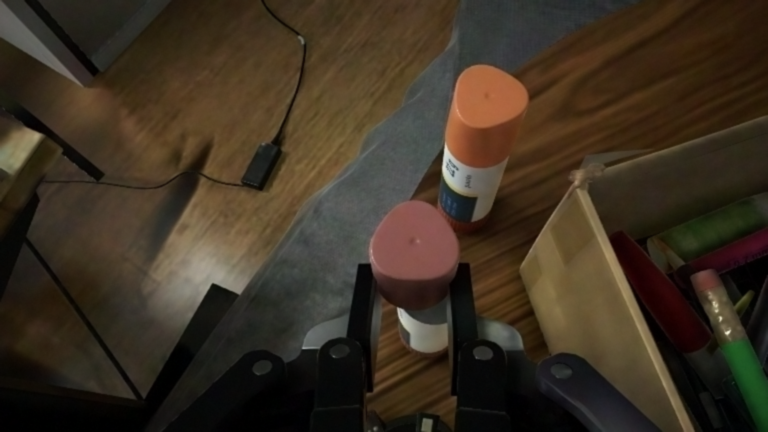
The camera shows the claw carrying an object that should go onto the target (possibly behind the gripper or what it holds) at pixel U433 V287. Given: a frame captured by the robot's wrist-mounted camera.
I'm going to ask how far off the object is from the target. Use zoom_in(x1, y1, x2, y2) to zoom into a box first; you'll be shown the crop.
zoom_in(330, 170, 510, 350)
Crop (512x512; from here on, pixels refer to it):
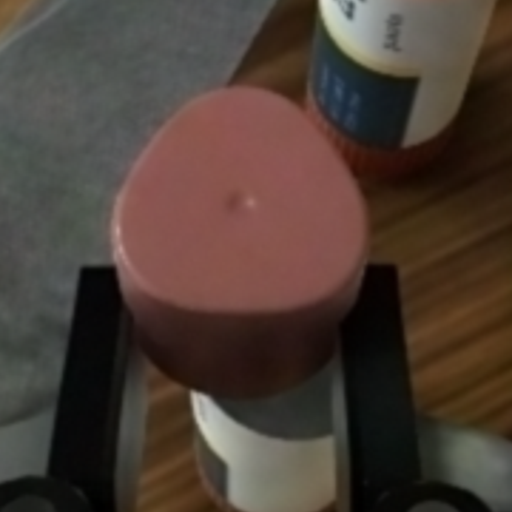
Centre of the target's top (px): (295, 333)
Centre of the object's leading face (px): (238, 287)
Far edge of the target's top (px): (303, 230)
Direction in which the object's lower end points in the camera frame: [0.04, 0.44, 0.90]
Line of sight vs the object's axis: 21°

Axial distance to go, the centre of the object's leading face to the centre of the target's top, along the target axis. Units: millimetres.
Unclear from nearly end-on: about 0 to 17 mm. A look from the side would help.
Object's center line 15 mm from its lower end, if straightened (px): (239, 248)
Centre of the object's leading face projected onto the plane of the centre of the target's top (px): (237, 317)

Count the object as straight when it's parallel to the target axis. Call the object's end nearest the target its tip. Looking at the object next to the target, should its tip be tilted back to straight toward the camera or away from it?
Its tip should be tilted back away from the camera.

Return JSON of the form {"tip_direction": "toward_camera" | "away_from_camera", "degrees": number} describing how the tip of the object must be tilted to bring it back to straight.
{"tip_direction": "away_from_camera", "degrees": 5}

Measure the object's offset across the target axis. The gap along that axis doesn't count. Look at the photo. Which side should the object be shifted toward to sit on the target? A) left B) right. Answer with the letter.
B

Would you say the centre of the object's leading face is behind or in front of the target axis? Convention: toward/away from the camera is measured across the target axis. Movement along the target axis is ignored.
Behind
